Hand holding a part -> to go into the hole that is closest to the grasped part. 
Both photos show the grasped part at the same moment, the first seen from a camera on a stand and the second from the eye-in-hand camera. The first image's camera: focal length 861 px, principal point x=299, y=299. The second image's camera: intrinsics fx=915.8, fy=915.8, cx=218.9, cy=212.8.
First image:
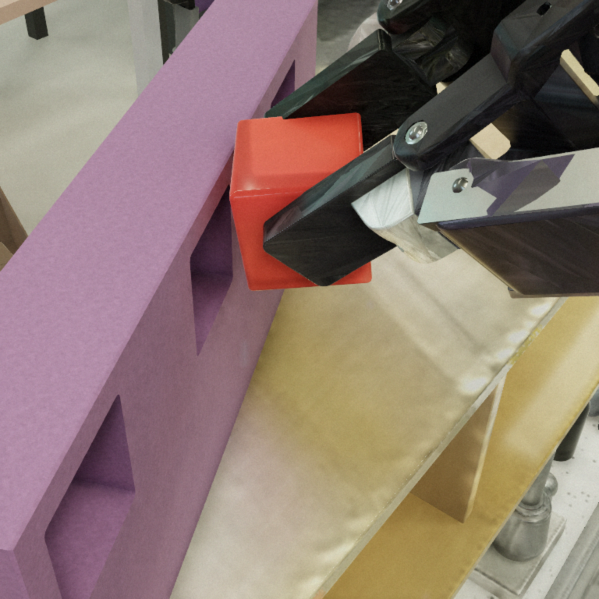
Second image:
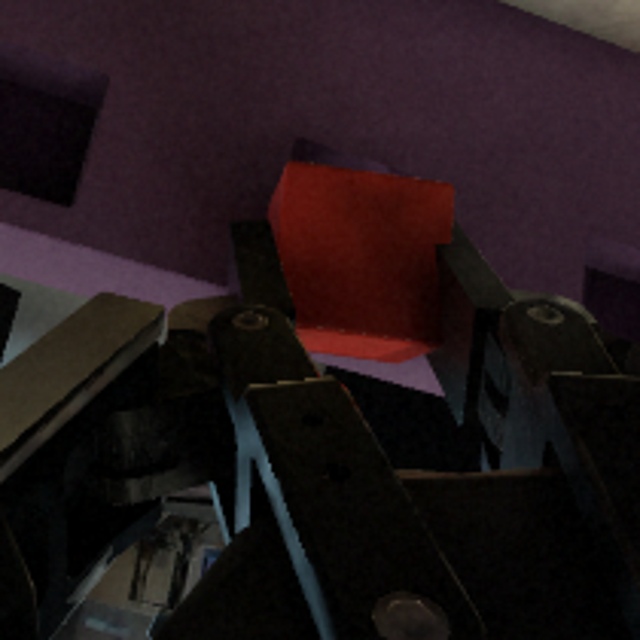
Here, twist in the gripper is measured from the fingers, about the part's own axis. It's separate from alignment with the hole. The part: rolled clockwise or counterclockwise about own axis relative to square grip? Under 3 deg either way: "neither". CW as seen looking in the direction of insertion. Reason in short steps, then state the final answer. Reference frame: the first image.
Across its leading end, its midline runs from x=232, y=155 to x=251, y=251
Square in the fingers, that would run from x=231, y=161 to x=252, y=245
So it's rolled about 9° clockwise
=> Clockwise
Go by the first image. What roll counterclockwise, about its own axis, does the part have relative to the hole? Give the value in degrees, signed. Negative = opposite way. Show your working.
Across its leading end, its midline runs from x=232, y=155 to x=251, y=251
Matched to the hole, that would run from x=232, y=152 to x=251, y=255
So it's rolled about 5° counterclockwise
=> +5
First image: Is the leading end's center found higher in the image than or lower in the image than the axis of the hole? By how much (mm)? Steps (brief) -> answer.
Leading end at x=242, y=205, hole at x=213, y=269
Gap along the axis ≈ 6.6 mm
Pushed straight in, it lands at x=215, y=201
Its miss has a component of 67.3 px toward the top of the picture
Scale that way ≈ 4.14 px/mm
Offset = 67.3 / 4.14 = 16.3 mm
=> 16.3 mm higher
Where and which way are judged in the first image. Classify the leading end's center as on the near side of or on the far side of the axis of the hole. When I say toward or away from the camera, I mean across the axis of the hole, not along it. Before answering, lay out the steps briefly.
The first image: leading end at x=242, y=205, hole at x=213, y=269
The second image: leading end at x=333, y=282, hole at x=351, y=221
Let g be the gap along the axis, d the offset away from the first image's camera, and s the offset downward in the first image
s ≈ -16.3 mm
In the first image it looks 4.4 mm out along the axis: 0.97 g + 0.25 d + 0.01 s = 4.4
In the second image it looks 7.4 mm across the axis (down is positive): -1.0 d - 0.02 s = 7.4
Solving: g = 6.5 mm, d = -7.1 mm
=> Near side
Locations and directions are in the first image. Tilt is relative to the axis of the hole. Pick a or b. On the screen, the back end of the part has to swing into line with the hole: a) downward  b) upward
a
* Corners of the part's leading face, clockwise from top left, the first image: x=236, y=118, x=254, y=213, x=248, y=293, x=227, y=196
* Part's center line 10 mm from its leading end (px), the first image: x=284, y=202
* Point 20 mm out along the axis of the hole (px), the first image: x=292, y=282
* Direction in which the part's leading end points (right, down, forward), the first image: [-0.99, 0.07, 0.08]
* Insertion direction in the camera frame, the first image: [-0.98, -0.16, 0.15]
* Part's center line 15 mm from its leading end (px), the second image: x=348, y=267
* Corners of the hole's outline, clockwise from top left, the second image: x=295, y=135, x=426, y=179, x=410, y=309, x=270, y=267
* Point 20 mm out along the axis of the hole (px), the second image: x=394, y=188
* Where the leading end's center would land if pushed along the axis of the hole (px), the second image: x=320, y=290
